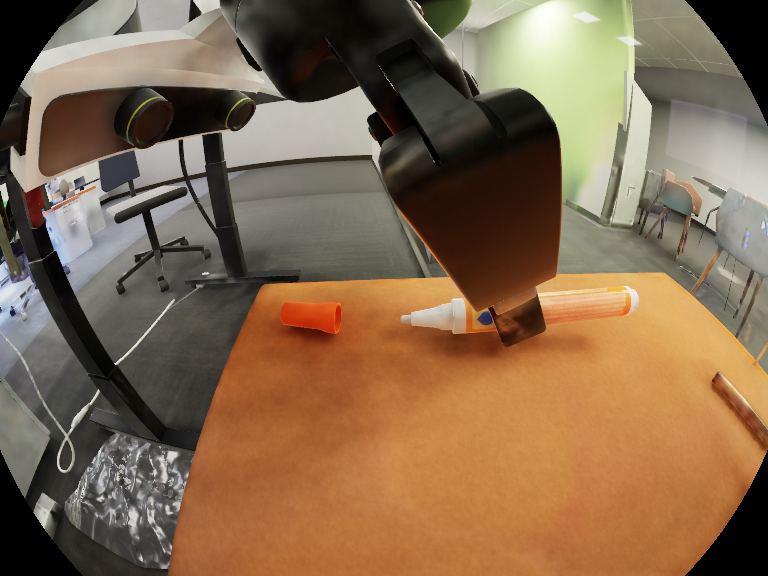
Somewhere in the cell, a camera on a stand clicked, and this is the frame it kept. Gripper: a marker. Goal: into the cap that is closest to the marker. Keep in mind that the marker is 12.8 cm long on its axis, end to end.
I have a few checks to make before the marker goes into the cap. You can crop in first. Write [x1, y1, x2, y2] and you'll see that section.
[300, 240, 480, 420]
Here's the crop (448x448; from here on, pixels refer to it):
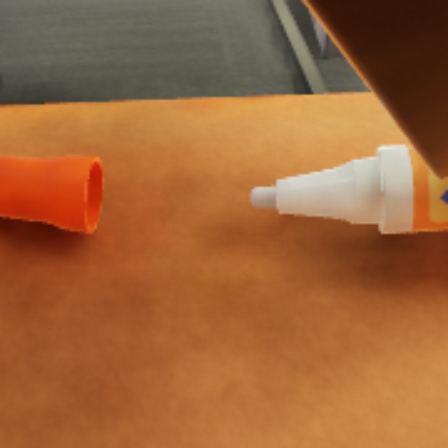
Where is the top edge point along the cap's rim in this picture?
(97, 161)
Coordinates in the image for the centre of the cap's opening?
(94, 194)
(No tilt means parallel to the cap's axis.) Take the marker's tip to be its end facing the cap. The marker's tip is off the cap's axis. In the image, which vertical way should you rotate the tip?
Up
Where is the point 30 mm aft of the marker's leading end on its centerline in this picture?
(412, 188)
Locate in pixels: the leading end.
(250, 198)
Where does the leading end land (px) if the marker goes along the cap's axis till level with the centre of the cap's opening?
(94, 185)
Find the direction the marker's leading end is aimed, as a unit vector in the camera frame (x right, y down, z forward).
[-0.99, 0.06, 0.13]
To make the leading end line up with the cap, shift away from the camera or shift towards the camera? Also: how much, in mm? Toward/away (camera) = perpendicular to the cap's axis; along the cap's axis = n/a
away, 0.3 mm
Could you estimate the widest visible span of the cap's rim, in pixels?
67 px
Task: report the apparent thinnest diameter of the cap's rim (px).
16 px
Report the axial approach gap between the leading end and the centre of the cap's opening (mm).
29.5 mm
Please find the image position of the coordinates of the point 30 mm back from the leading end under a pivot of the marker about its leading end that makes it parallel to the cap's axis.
(410, 208)
